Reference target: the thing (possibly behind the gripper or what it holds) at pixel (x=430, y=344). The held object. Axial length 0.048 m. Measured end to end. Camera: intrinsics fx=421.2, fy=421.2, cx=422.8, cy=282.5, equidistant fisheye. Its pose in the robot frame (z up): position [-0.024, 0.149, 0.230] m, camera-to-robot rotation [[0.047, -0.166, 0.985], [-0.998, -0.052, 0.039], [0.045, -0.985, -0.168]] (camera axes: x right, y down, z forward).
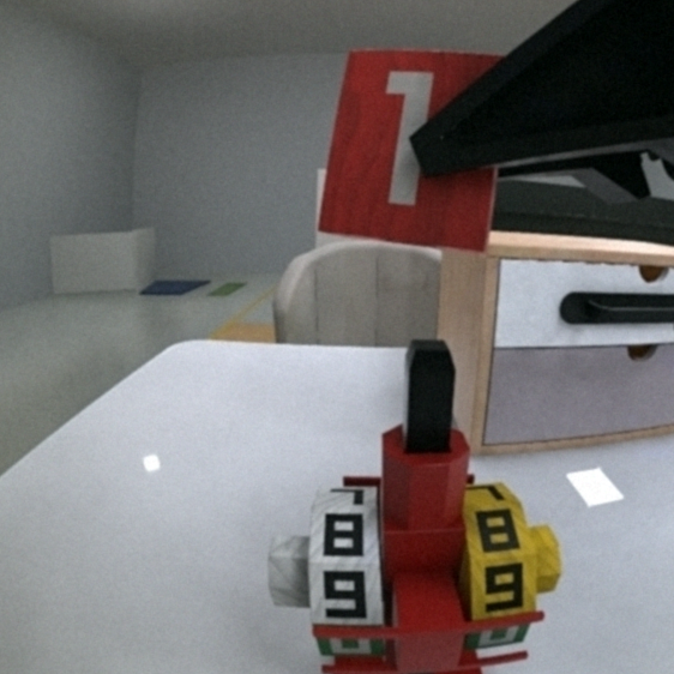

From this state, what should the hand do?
Tilt the held object's top 5 degrees left and 7 degrees towards the camera, pivoting on its lower end. Twist it 13 degrees counterclockwise, as seen from its top. Shift the held object 7 mm right. Then guide it straight on.
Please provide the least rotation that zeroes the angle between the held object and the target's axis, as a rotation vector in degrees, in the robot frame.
[-5, -7, 0]
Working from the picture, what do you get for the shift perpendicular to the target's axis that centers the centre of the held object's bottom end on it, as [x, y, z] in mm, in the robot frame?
[0.0, -7.3, 0.0]
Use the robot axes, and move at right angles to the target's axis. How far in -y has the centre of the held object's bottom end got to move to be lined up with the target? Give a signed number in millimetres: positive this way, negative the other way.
7
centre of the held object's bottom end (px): [405, 243]
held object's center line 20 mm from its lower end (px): [416, 165]
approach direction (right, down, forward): [-0.04, 0.98, 0.17]
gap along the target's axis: 26 mm
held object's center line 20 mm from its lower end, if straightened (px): [409, 163]
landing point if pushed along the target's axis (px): [401, 342]
